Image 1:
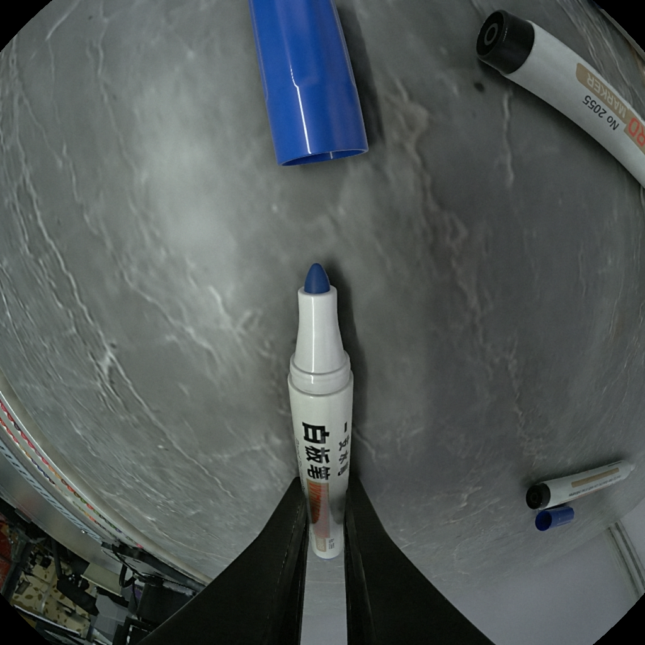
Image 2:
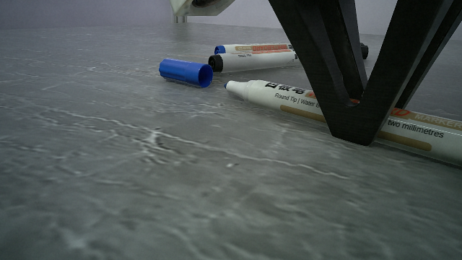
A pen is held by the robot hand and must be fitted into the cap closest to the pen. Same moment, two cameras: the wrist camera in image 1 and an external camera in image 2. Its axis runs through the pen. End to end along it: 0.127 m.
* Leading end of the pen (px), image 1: (316, 262)
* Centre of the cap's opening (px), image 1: (323, 157)
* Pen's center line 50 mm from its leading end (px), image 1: (323, 454)
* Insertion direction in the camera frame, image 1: [-0.17, -0.88, -0.44]
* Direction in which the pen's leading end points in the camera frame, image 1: [-0.03, -0.90, -0.44]
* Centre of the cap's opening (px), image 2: (205, 76)
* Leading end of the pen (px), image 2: (224, 85)
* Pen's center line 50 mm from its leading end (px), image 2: (301, 104)
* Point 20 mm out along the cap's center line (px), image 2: (232, 81)
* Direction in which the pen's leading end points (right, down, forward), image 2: [-0.71, -0.27, 0.65]
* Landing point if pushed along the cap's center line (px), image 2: (201, 80)
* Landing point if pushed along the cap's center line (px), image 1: (297, 163)
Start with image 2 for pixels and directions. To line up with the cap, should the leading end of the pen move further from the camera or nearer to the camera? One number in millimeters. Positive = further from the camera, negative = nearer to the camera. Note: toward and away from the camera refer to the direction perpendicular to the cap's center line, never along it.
3
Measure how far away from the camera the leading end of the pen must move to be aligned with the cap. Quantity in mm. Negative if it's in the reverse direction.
3
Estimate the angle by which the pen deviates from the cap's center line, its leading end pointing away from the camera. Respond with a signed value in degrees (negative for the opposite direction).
8
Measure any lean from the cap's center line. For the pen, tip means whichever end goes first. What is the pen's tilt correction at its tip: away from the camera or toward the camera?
The tip needs 8° toward the camera.
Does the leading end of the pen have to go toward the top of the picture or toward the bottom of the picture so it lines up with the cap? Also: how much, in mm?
Up, 3 mm
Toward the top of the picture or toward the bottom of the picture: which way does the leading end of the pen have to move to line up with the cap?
Up
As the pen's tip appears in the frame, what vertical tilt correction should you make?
Tip tilted down
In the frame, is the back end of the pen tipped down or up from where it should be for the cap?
down
